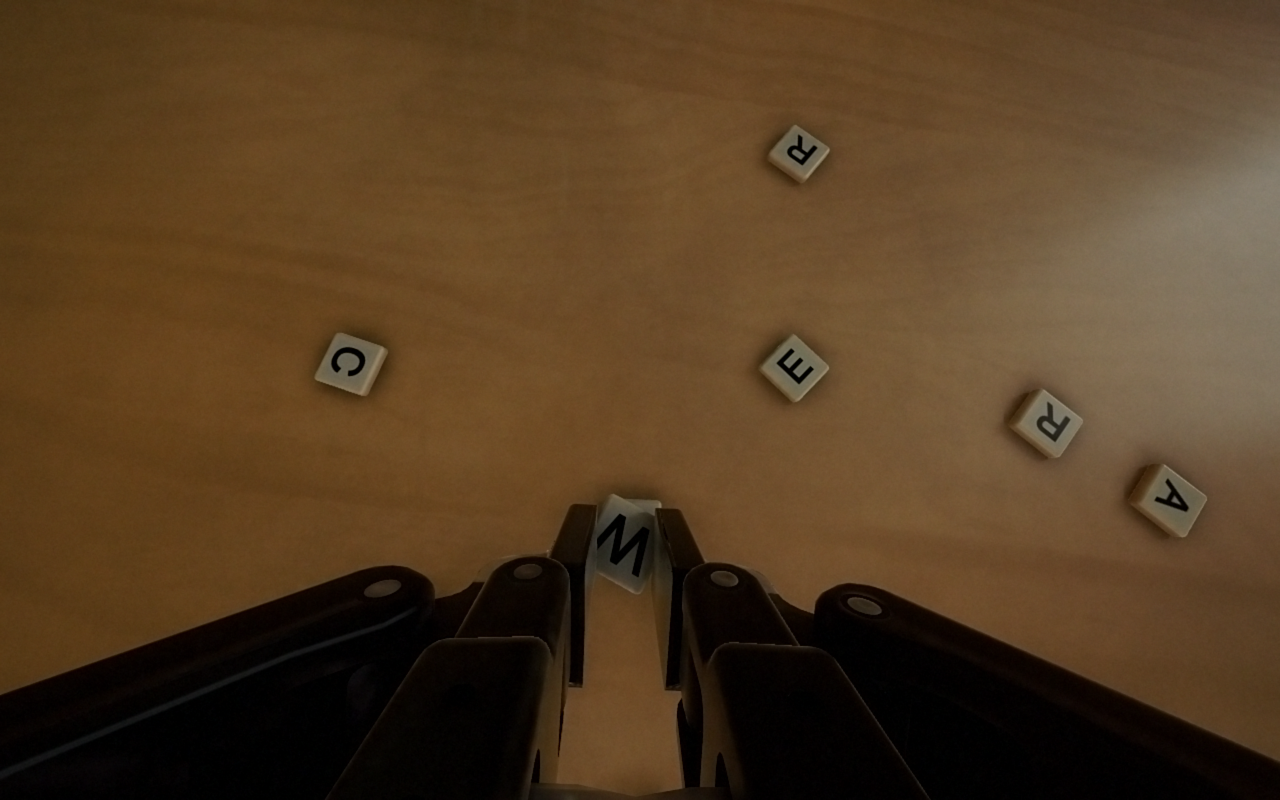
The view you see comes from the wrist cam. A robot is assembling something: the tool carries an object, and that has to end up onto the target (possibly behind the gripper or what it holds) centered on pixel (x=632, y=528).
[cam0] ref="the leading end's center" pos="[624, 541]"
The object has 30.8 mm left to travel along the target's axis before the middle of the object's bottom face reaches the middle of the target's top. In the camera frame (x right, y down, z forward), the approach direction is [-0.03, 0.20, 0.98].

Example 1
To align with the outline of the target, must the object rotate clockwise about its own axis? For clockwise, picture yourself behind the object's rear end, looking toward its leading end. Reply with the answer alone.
No
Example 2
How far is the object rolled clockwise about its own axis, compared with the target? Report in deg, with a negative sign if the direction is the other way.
+26
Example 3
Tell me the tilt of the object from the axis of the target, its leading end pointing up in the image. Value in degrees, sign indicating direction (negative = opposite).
-1
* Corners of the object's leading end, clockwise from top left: [610, 491], [672, 526], [639, 593], [574, 557]
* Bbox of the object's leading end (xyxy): [574, 491, 672, 593]
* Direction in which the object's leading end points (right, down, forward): [-0.05, 0.21, 0.98]
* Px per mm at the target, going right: 3.0
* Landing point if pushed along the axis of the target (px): [625, 529]
